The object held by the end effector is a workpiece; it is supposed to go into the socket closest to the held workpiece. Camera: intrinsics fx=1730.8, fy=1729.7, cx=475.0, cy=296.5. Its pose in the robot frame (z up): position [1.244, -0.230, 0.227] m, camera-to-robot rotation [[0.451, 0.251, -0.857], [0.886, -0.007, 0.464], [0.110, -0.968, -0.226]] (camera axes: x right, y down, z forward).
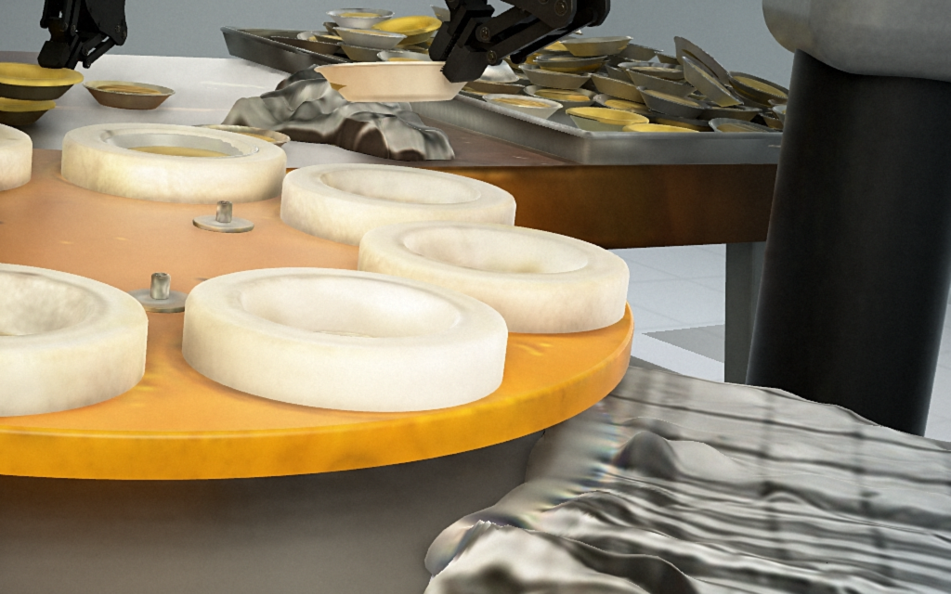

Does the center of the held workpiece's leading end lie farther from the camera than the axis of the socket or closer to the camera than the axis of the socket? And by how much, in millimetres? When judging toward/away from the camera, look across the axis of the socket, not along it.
Can't tell exactly from this view: probably between 1 mm farther and 12 mm farther. A closer look or another angle would help.
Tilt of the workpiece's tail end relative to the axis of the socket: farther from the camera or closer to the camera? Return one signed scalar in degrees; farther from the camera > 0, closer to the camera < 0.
9
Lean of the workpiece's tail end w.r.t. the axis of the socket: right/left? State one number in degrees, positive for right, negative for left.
-7
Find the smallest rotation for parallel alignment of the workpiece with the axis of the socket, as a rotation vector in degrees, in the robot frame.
[-3, 11, 0]
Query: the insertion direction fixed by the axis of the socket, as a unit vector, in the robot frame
[0.00, 0.00, -1.00]
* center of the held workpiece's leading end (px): [399, 100]
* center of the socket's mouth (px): [400, 187]
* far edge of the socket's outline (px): [401, 174]
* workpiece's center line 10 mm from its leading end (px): [399, 77]
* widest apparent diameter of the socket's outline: 157 px
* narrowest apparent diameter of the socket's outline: 27 px
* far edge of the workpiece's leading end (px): [400, 102]
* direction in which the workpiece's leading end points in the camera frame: [0.02, 1.00, 0.08]
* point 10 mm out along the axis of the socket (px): [402, 165]
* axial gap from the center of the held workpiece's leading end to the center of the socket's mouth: 37 mm
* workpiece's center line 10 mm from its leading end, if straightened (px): [402, 77]
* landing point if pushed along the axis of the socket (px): [391, 182]
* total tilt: 11 degrees
